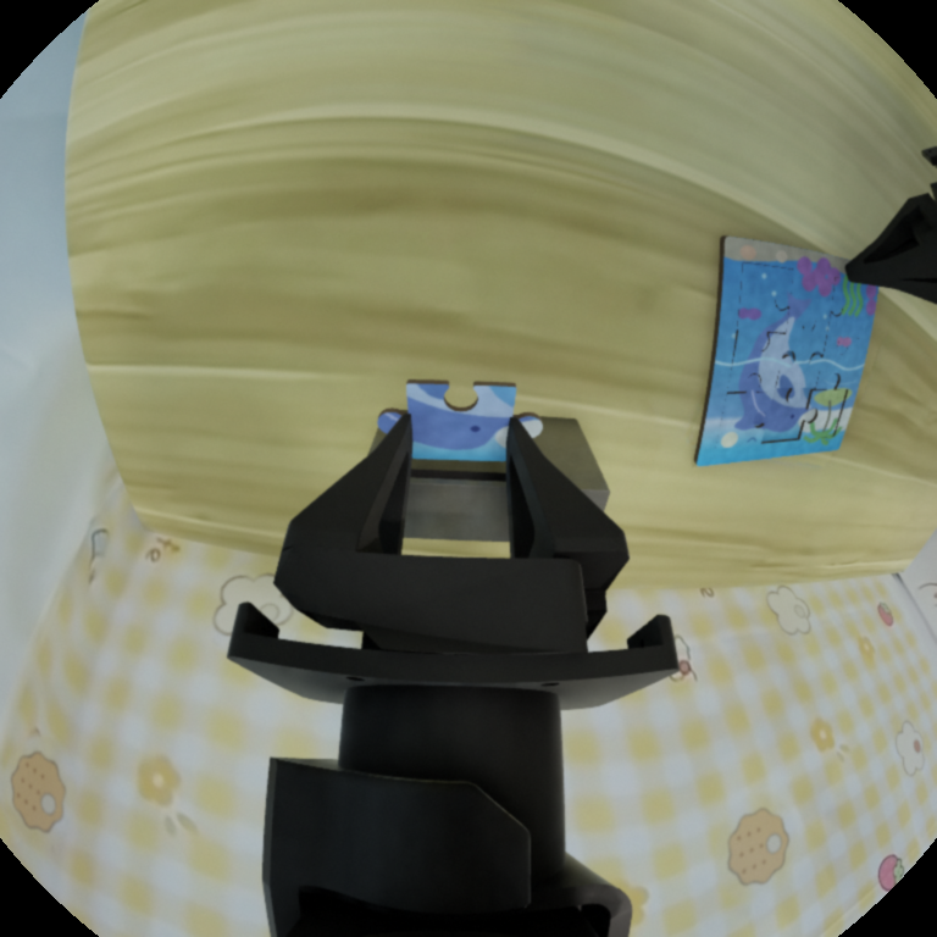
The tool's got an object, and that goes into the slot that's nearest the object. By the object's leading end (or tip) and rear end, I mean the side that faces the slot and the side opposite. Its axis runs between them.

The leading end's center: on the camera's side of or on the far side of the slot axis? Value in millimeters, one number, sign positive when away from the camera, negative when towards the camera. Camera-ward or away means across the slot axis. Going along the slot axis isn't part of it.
1.7
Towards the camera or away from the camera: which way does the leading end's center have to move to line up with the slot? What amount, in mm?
towards, 1.7 mm
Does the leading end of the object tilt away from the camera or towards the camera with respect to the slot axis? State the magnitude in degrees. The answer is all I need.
away, 14°
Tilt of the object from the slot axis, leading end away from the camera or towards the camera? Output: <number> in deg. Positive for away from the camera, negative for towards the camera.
14
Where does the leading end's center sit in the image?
[459, 457]
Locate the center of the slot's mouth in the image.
[466, 475]
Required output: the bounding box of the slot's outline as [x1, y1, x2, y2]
[387, 467, 544, 483]
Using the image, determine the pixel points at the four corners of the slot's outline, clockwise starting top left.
[390, 467], [542, 474], [544, 483], [387, 476]
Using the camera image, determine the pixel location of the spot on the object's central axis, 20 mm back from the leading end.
[460, 422]
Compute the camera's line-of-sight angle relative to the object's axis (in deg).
43°
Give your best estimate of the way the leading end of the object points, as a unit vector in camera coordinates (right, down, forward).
[-0.04, 0.67, 0.75]
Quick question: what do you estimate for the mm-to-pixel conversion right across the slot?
2.3
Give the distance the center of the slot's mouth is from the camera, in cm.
17.8 cm
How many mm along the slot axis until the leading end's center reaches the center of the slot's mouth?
7.8 mm
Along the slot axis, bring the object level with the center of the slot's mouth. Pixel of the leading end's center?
[458, 472]
